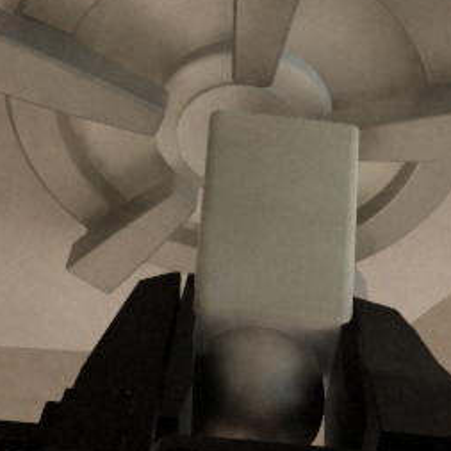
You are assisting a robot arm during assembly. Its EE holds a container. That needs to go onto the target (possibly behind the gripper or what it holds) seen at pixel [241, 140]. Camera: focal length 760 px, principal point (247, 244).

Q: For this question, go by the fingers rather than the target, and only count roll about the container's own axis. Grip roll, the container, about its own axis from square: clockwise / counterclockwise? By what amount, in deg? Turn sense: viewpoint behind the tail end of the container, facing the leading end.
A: 1.7° clockwise
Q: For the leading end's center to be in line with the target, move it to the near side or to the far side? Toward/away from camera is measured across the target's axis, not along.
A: Far side
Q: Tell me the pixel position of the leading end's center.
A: (277, 172)
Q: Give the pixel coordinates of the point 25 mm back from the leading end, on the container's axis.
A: (272, 246)
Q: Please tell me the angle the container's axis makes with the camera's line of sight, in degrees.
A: 40.8
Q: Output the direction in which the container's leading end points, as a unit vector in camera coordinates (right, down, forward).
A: [0.07, -0.72, 0.69]
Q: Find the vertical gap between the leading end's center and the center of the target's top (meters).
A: 0.021
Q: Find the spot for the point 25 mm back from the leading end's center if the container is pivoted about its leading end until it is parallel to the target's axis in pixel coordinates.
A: (274, 245)
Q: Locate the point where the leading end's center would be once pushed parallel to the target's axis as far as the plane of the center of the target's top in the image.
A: (278, 120)
